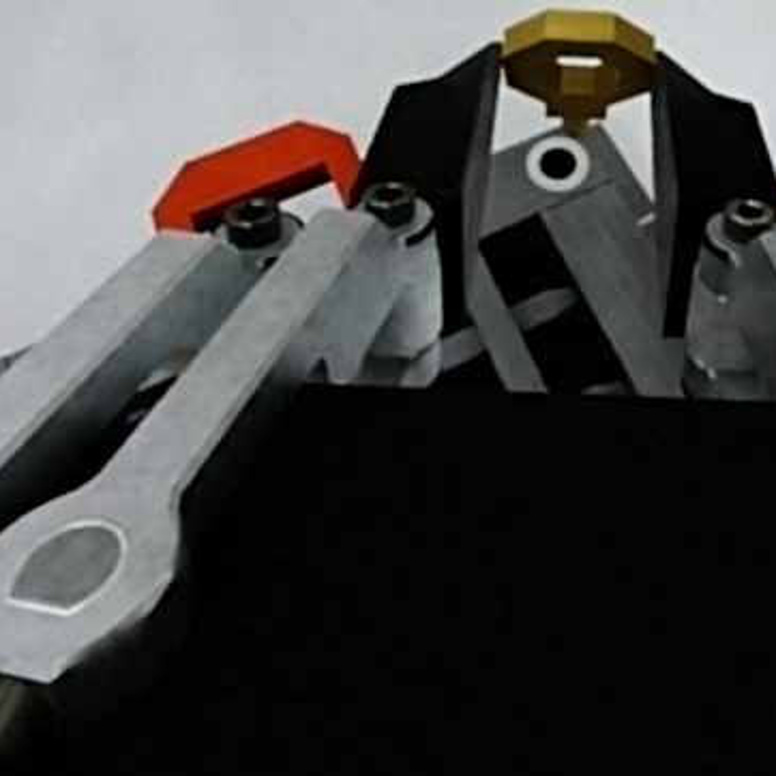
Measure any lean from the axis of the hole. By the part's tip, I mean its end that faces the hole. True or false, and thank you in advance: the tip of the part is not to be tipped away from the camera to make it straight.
True
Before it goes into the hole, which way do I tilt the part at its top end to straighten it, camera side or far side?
Far side
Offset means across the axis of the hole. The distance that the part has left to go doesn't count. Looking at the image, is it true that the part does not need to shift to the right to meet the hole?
Yes
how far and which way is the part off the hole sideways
3.8 mm right
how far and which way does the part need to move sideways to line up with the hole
3.8 mm left
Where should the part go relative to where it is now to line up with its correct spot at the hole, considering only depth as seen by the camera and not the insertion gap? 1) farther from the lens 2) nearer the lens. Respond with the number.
1
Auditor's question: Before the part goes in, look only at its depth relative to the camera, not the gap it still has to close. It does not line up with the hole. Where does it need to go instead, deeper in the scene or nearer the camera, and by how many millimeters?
Deeper in the scene, 8.7 mm
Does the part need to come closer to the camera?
No.
